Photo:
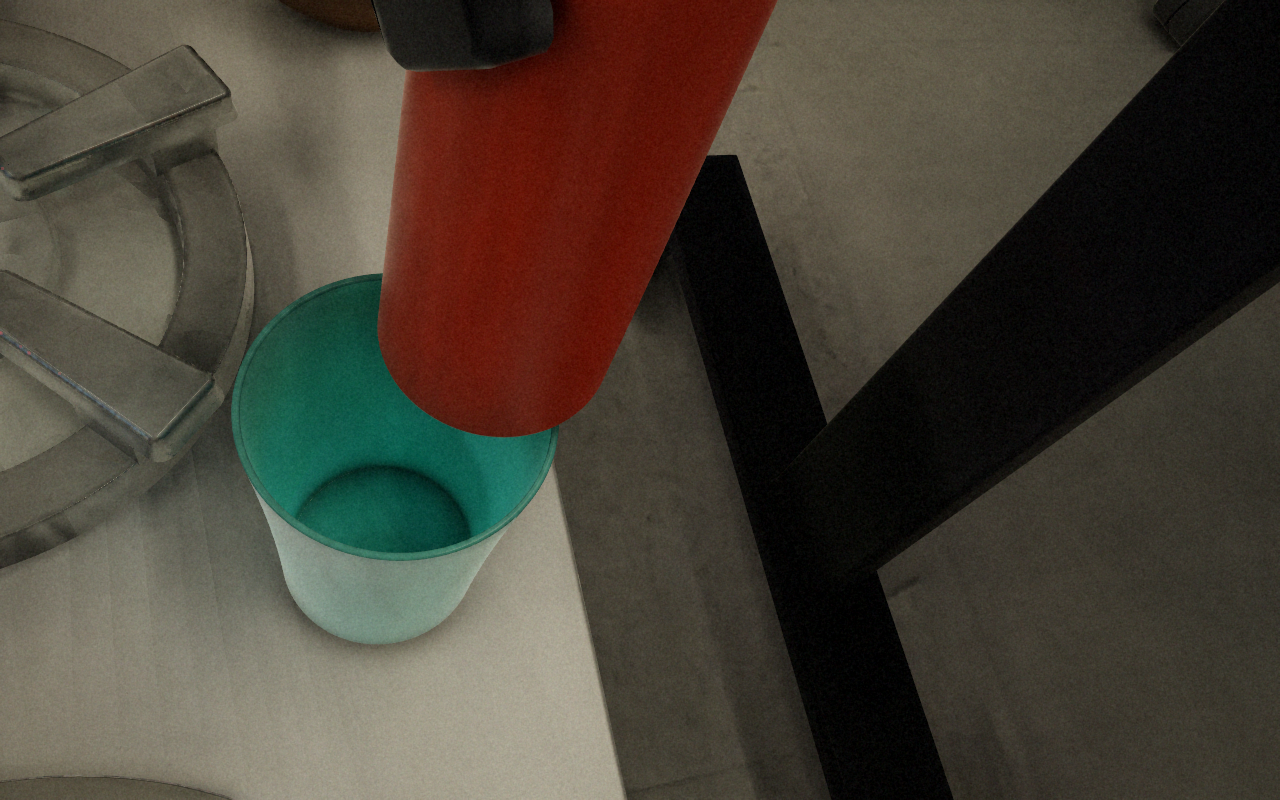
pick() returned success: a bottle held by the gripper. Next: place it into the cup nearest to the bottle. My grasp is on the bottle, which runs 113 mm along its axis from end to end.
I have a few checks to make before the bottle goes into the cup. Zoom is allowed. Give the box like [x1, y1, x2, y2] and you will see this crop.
[10, 0, 790, 780]
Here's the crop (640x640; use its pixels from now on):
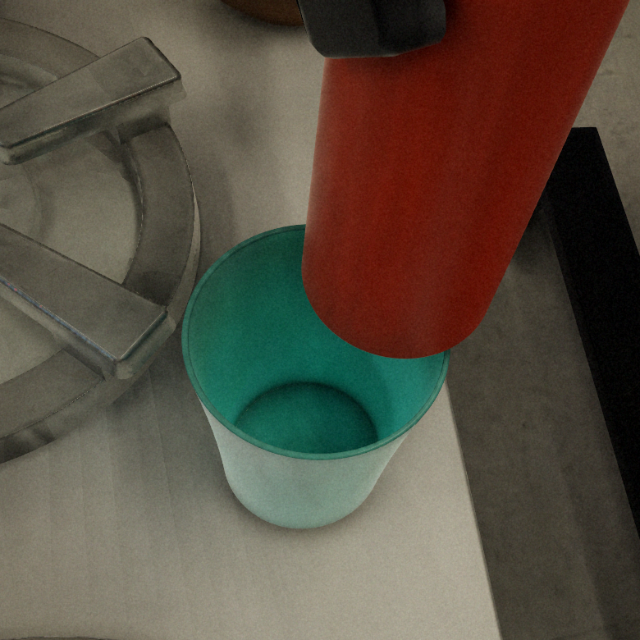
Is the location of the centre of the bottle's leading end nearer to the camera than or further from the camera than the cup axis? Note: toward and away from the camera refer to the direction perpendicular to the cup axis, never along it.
Further
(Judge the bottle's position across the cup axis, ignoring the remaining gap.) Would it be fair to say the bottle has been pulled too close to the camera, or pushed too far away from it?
pushed
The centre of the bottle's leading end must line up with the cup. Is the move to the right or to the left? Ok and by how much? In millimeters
11.6 mm left
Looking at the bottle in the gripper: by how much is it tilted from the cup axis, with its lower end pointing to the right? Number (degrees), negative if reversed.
0
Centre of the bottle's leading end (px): (398, 275)
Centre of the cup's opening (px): (321, 333)
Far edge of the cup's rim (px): (345, 231)
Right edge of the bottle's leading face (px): (490, 296)
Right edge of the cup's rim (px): (444, 358)
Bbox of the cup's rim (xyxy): [187, 228, 444, 450]
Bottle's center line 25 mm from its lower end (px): (420, 199)
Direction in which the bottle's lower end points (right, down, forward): [-0.26, 0.45, 0.86]
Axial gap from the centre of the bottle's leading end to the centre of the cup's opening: 5.8 mm
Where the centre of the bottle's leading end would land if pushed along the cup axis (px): (394, 290)
